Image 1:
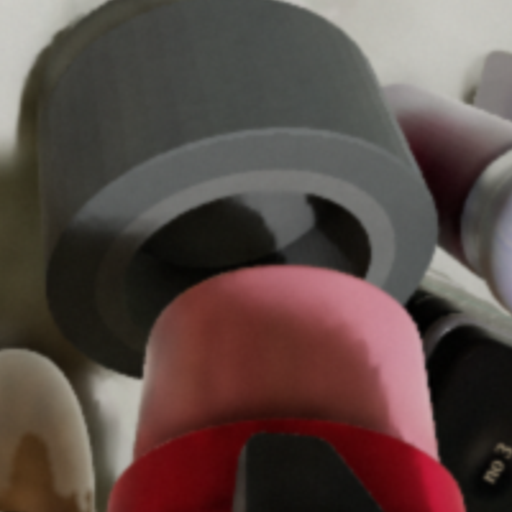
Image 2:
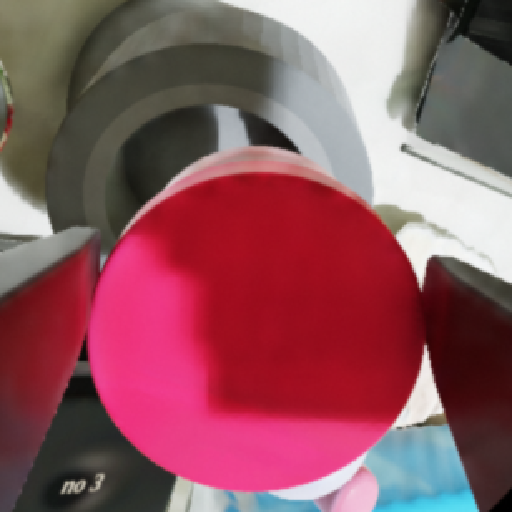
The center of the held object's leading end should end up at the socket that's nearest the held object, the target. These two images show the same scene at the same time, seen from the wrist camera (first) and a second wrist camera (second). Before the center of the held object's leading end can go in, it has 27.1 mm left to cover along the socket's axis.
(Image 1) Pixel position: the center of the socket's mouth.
(249, 279)
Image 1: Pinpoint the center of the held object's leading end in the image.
(284, 354)
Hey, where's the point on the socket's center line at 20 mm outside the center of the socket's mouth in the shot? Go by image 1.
(268, 358)
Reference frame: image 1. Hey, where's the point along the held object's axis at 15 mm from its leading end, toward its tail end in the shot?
(284, 424)
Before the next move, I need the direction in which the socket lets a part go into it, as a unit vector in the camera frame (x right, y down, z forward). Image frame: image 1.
[-0.21, -0.75, 0.63]
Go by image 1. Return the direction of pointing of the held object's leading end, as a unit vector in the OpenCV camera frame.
[0.01, -0.72, 0.70]
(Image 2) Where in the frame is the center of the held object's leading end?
(254, 255)
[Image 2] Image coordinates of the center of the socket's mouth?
(210, 203)
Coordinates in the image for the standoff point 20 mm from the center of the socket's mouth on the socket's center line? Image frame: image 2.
(204, 243)
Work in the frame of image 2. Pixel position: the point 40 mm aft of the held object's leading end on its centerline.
(258, 330)
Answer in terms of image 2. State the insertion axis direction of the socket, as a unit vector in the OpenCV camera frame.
[-0.03, -0.38, 0.92]
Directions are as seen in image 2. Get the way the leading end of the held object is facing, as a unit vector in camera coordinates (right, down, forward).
[-0.06, -0.16, 0.98]
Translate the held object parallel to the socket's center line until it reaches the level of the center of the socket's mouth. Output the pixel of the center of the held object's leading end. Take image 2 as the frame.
(256, 199)
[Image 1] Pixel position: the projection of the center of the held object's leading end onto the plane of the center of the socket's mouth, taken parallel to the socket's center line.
(254, 243)
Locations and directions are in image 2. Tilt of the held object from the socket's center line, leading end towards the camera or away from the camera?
Away
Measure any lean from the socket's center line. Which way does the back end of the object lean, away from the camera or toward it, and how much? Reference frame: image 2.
Toward the camera, 13.1 degrees.
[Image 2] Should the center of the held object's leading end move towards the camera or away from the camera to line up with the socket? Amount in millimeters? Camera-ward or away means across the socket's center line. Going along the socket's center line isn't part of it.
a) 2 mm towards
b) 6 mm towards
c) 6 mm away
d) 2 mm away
d
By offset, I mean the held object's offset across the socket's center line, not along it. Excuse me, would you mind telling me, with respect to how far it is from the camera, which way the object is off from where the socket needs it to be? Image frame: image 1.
Too near the camera
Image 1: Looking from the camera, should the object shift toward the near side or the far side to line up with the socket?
Far side
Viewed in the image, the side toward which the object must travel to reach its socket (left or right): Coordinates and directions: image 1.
Left
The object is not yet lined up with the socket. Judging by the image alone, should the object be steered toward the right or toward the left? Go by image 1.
Toward the left
